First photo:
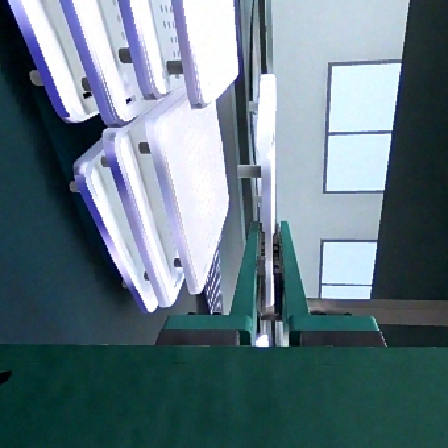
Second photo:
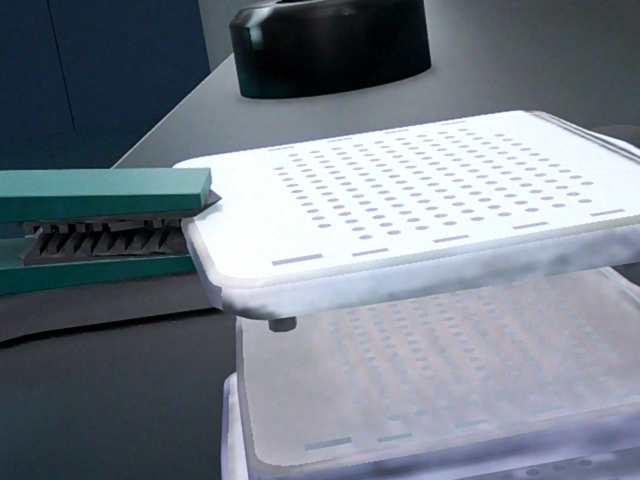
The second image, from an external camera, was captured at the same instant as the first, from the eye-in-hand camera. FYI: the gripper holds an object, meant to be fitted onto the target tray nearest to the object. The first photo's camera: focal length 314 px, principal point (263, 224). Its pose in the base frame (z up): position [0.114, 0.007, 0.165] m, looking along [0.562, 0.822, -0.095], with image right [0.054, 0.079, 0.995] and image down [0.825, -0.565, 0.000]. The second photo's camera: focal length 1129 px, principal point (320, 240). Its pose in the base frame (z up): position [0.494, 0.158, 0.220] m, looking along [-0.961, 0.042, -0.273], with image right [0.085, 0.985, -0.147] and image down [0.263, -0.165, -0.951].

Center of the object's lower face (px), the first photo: (248, 189)
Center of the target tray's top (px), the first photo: (207, 179)
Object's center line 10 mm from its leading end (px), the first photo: (262, 189)
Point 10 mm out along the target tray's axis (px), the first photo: (221, 179)
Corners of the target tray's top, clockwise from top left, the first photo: (156, 121), (213, 74), (230, 205), (200, 301)
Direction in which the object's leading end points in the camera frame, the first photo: [-1.00, -0.01, 0.04]
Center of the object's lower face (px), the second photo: (411, 244)
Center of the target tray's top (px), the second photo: (456, 340)
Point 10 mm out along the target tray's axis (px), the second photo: (452, 306)
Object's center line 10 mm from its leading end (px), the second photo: (408, 208)
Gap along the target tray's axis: 30.0 mm
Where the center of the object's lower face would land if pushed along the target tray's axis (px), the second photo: (425, 350)
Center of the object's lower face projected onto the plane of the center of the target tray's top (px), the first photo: (204, 189)
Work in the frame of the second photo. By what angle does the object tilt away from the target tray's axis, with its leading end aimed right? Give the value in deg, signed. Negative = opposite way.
-3
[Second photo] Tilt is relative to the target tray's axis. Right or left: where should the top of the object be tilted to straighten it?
left
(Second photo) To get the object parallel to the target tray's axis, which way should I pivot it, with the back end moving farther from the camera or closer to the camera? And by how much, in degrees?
2 deg farther
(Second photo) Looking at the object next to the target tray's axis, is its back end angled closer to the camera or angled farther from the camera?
Closer
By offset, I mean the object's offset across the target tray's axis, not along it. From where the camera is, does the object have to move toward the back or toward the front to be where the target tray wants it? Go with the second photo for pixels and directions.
back
